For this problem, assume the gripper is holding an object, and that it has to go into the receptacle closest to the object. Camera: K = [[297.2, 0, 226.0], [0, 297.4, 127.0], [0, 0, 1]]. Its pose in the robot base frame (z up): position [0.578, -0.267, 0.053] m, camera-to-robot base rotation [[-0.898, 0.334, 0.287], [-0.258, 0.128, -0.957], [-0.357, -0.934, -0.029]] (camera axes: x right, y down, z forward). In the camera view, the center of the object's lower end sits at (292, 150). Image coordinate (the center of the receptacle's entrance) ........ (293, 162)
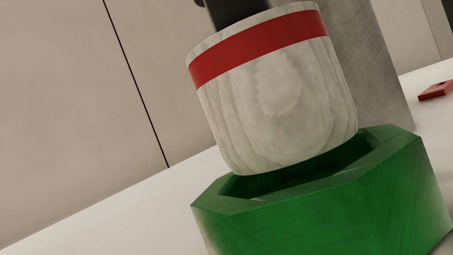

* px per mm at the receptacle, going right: 2.7
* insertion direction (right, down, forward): [0.36, 0.93, 0.03]
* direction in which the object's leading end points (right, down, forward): [0.36, 0.93, 0.03]
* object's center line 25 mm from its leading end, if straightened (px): (269, 89)
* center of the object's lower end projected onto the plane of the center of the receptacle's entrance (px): (295, 159)

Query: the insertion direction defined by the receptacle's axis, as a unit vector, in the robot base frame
[0.00, 0.00, -1.00]

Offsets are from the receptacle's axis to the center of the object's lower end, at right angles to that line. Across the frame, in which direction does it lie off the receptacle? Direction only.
right

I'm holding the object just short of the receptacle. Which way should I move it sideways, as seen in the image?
Left.

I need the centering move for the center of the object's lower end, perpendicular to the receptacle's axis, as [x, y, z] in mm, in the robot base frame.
[0.7, 4.6, 0.0]

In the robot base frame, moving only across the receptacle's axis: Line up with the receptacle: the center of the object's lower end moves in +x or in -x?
+x

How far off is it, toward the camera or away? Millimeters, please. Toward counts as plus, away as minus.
-4.5 mm

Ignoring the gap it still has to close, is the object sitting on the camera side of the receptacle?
No

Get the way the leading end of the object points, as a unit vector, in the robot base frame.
[0.00, 0.00, -1.00]

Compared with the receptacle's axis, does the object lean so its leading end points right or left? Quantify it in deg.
0°

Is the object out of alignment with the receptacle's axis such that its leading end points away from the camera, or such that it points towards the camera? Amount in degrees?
0°
